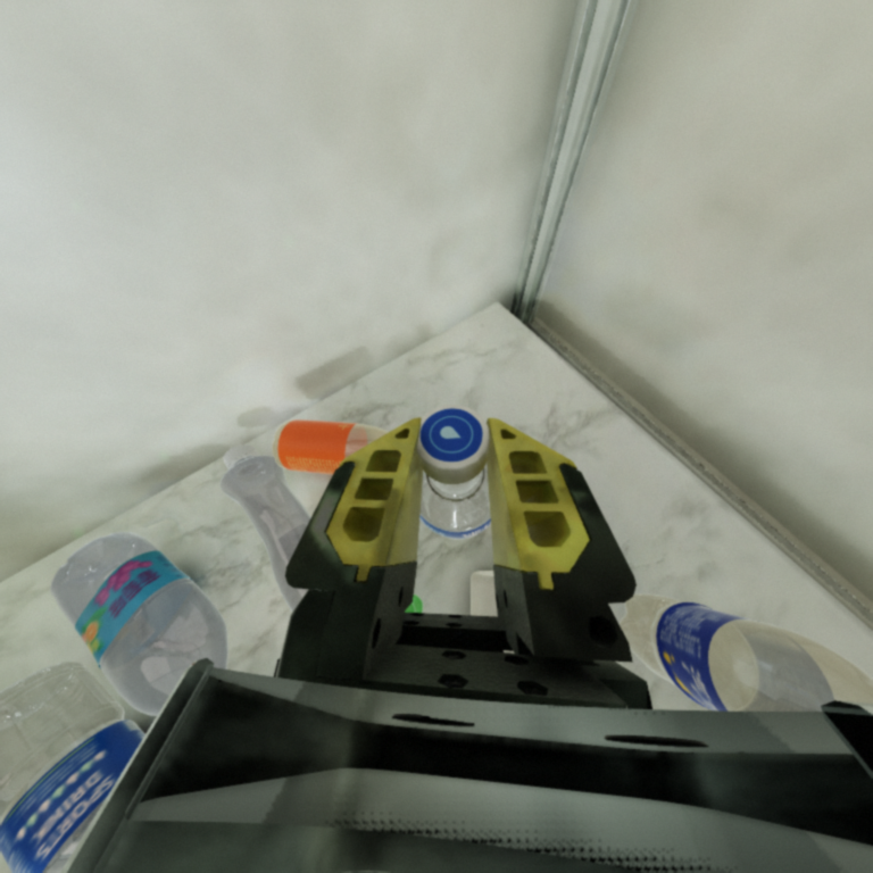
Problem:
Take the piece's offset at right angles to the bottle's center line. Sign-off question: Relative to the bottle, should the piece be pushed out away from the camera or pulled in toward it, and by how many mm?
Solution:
In toward the camera, 3 mm
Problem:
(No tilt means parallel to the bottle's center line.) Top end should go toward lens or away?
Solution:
toward
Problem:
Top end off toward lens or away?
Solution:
away
